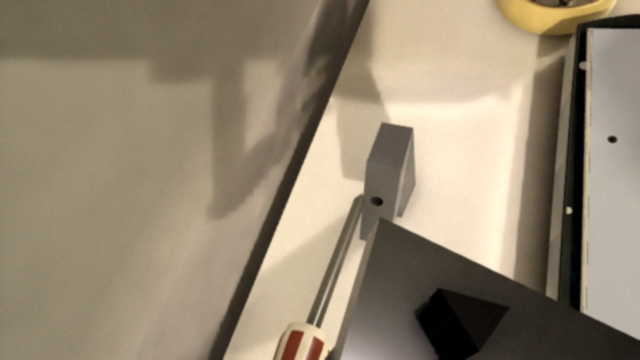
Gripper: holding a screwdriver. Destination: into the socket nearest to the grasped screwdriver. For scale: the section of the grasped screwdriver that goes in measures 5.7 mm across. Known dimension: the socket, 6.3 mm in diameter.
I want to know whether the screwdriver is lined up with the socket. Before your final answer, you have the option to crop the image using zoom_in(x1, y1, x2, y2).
zoom_in(310, 160, 410, 260)
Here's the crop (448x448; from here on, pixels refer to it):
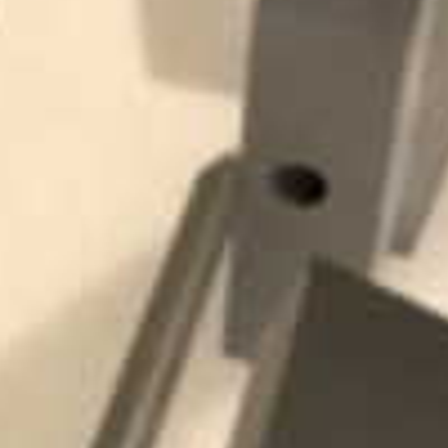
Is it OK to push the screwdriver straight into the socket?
No. Shift the screwdriver 8.0 mm right and 4.8 mm to the far side. Then guide it straight in.
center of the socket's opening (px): (299, 185)
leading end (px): (236, 144)
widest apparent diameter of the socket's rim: 57 px
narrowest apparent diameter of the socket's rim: 39 px
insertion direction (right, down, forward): [0.31, -0.64, 0.70]
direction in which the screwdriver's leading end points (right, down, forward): [0.32, -0.62, 0.72]
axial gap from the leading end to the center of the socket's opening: 2.0 mm
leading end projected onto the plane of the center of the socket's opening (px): (240, 132)
